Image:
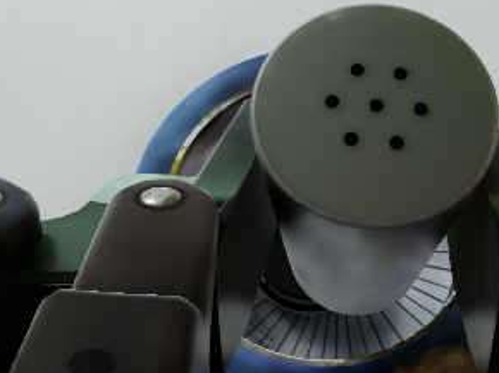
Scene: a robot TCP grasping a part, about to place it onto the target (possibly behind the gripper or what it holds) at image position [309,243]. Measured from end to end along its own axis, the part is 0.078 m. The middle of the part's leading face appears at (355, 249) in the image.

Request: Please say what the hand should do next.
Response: Tilt the part's back end 5° away from the camera, pivoting on its leading end. Move the part 0.0114 m left and 0.0047 m away from the camera. Then push it straight on.
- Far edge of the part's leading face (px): (359, 187)
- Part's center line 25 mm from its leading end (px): (359, 221)
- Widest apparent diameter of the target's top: 116 px
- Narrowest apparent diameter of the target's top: 106 px
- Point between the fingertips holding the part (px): (367, 160)
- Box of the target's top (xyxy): [252, 192, 366, 298]
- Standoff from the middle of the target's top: 0.0126 m
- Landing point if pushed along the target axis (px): (352, 264)
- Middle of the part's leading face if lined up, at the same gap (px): (308, 227)
